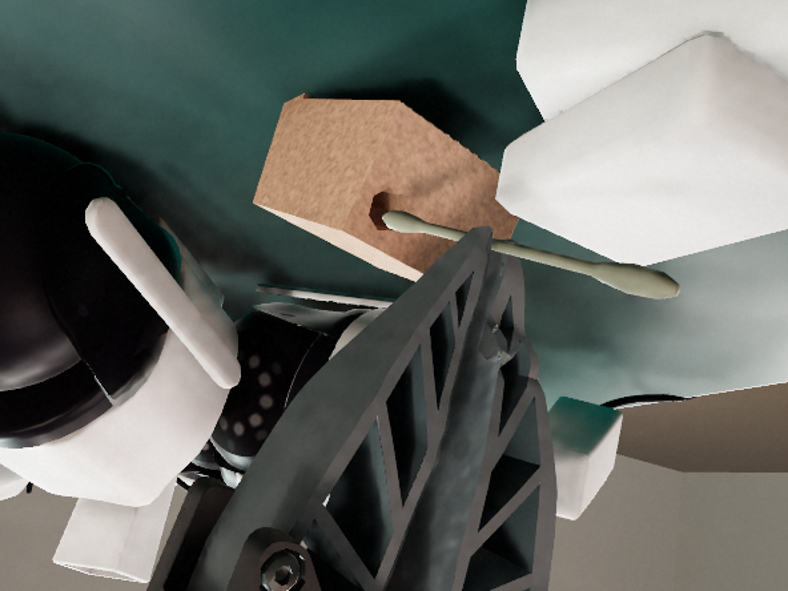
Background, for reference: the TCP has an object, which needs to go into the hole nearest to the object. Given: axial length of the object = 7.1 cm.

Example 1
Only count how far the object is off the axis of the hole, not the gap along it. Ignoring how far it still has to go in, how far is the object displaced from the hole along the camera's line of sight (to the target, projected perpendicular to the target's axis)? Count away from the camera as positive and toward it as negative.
-5.8 mm

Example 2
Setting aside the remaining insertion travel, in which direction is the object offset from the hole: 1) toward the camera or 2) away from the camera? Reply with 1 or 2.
1

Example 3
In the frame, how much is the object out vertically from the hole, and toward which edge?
1.7 mm, toward the bottom edge

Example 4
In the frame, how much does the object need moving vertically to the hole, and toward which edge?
1.7 mm, toward the top edge
